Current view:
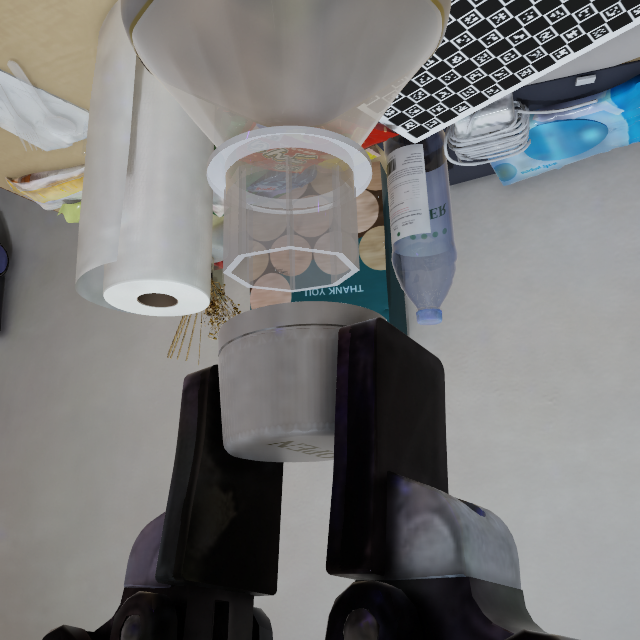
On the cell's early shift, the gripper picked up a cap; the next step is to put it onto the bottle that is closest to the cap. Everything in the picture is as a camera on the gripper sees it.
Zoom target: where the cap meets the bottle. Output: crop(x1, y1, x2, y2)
crop(130, 130, 480, 480)
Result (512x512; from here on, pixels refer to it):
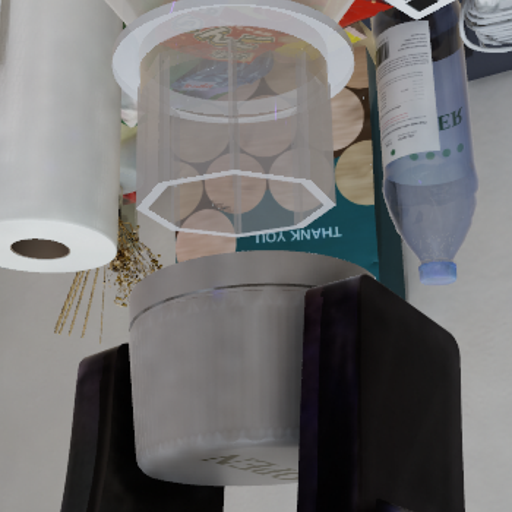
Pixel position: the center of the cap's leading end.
(254, 297)
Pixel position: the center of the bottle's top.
(236, 206)
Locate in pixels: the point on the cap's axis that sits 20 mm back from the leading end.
(262, 458)
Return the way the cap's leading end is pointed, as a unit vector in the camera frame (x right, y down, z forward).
[-0.05, -0.94, 0.34]
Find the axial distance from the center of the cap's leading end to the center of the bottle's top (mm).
12.8 mm
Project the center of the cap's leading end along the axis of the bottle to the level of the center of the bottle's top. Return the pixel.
(252, 200)
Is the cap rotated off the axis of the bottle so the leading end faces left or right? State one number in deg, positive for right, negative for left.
-1
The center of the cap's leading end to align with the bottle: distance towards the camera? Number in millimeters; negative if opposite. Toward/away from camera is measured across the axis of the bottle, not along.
-2.3
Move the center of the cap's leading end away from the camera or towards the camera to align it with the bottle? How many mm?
Away, 2.3 mm
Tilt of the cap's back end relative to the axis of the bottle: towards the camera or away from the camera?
Towards
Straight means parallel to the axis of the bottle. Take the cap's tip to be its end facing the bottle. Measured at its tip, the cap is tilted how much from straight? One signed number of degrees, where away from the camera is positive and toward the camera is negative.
+5°
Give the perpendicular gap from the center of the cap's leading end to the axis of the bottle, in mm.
3.1 mm
